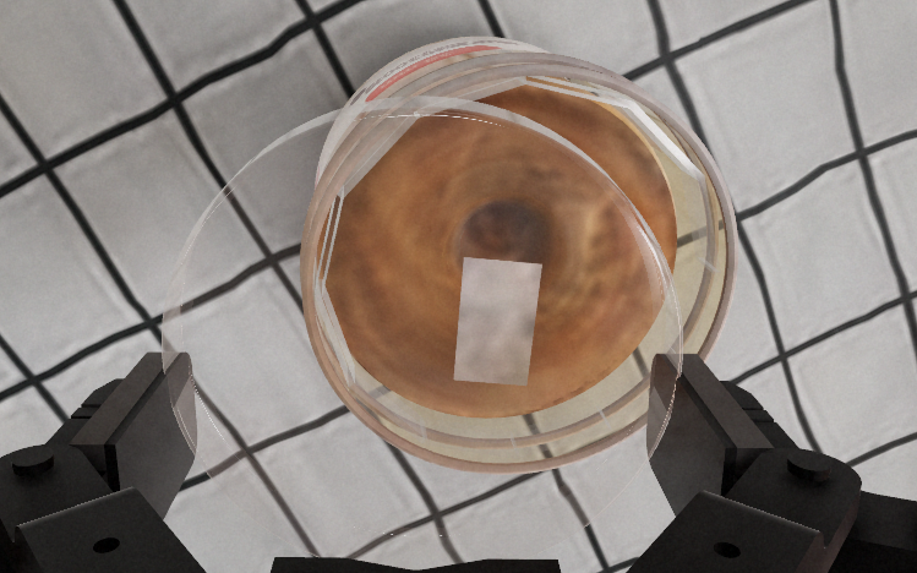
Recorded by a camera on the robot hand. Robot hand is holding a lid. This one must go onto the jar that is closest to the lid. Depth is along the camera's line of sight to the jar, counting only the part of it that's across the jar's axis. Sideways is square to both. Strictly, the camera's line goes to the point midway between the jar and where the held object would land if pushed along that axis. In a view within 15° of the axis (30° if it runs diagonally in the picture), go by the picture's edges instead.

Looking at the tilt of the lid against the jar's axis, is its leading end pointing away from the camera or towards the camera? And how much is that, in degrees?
away, 3°

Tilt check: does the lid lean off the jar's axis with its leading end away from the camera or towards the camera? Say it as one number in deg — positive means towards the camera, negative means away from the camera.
-3

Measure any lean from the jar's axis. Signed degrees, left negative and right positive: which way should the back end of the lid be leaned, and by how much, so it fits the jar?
+6°

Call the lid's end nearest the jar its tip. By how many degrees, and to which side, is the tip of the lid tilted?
6° to the right
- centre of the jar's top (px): (524, 289)
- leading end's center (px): (421, 338)
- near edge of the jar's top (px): (450, 79)
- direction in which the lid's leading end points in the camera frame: [0.02, -0.33, 0.94]
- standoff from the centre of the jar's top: 9.1 mm
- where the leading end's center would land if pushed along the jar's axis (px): (416, 316)
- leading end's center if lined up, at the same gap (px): (535, 309)
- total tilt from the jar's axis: 6°
